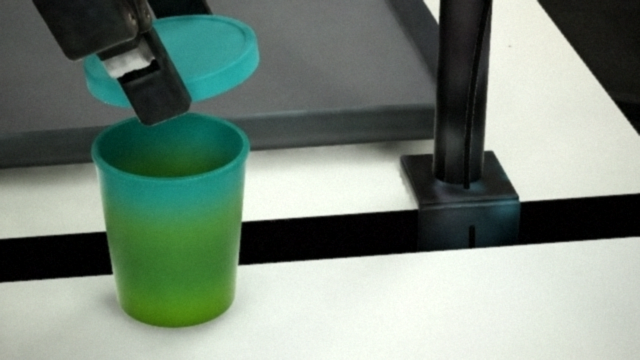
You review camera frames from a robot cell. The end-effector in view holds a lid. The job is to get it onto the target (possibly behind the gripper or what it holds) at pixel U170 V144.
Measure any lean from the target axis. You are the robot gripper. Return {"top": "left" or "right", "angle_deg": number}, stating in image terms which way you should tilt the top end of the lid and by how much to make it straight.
{"top": "right", "angle_deg": 8}
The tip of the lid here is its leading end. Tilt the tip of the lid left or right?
Left
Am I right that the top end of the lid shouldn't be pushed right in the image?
No
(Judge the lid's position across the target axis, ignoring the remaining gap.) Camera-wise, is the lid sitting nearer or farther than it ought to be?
farther
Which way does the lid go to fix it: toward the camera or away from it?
Toward the camera, 4 mm.
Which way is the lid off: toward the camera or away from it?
Away from the camera, 4 mm.
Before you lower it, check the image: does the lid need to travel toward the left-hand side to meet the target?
Yes
